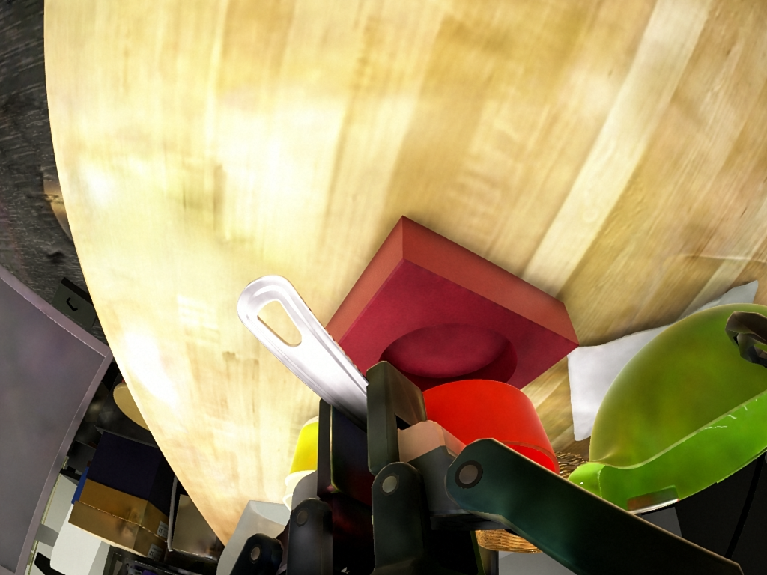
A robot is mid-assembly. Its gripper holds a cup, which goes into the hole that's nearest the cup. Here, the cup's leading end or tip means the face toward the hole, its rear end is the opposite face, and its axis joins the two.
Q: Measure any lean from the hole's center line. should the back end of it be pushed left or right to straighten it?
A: left
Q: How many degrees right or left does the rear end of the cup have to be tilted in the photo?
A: 4° left.
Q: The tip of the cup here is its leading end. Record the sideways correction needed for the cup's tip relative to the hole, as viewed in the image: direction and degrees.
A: Right, 4°
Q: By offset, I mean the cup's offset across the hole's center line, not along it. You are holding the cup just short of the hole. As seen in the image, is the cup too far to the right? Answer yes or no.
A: Yes
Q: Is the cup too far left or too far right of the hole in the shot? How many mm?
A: Right, 3.9 mm
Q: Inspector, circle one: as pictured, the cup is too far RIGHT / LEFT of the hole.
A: Right
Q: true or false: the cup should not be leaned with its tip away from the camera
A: true
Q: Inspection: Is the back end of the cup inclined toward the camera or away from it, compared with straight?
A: The back end is inclined 11° toward the camera.
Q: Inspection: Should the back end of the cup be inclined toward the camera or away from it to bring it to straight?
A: The back end should be inclined 11° away from the camera.
